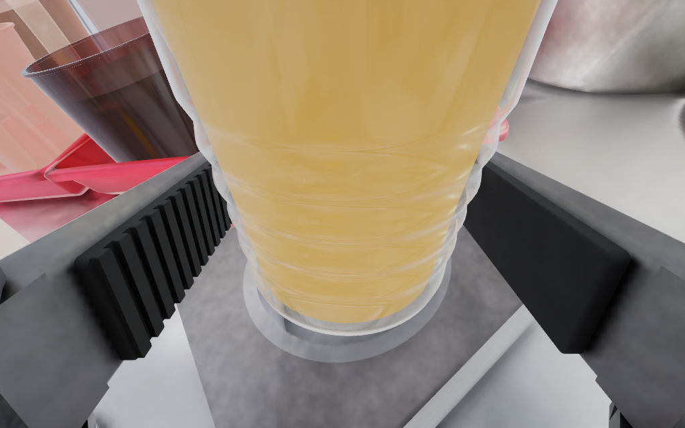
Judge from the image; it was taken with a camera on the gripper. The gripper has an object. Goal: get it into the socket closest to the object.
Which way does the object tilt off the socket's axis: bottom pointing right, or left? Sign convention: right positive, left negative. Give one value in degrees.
-11

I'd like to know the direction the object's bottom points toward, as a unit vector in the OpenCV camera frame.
[0.01, 0.81, 0.59]

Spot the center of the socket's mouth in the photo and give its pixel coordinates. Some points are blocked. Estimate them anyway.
[342, 253]

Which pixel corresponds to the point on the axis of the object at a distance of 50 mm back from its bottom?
[347, 115]

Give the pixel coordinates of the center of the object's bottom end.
[347, 255]

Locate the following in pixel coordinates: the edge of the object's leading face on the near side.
[373, 336]

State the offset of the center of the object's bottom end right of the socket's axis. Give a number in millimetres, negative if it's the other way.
1.4

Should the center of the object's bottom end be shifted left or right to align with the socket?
Left

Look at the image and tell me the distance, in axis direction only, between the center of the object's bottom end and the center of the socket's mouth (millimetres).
8.8 mm

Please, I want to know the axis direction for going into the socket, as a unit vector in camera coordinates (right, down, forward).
[0.18, 0.71, 0.68]

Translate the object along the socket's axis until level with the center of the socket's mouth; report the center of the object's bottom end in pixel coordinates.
[351, 270]

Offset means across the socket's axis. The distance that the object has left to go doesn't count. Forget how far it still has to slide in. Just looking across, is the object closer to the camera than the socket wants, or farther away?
closer

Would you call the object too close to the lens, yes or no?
Yes

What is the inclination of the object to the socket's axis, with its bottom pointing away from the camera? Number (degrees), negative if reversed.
-6

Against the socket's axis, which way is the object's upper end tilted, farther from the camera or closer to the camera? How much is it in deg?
Farther, 6°

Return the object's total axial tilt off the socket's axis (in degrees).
13°
